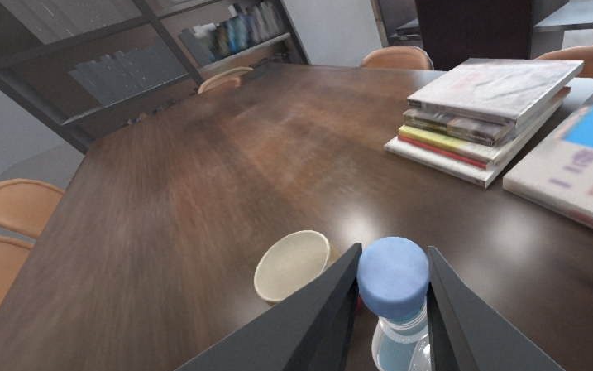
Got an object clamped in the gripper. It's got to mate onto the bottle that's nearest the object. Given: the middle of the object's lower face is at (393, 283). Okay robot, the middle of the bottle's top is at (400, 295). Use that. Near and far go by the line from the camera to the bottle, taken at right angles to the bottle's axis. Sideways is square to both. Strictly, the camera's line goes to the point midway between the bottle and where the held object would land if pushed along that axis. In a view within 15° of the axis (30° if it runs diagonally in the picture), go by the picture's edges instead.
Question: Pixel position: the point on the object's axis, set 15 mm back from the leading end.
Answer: (393, 266)
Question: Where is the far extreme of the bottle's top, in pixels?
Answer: (388, 274)
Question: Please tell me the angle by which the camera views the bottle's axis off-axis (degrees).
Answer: 29 deg
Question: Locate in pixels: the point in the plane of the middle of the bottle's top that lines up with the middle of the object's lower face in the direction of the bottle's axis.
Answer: (400, 296)
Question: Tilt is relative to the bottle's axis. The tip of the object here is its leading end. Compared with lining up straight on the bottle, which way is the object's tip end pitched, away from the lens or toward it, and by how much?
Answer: Away from the lens, 9°
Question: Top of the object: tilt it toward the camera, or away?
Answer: Away
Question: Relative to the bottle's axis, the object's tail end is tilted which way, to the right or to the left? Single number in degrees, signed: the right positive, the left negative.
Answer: +13
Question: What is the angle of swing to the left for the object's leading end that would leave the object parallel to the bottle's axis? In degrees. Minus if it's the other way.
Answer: -13
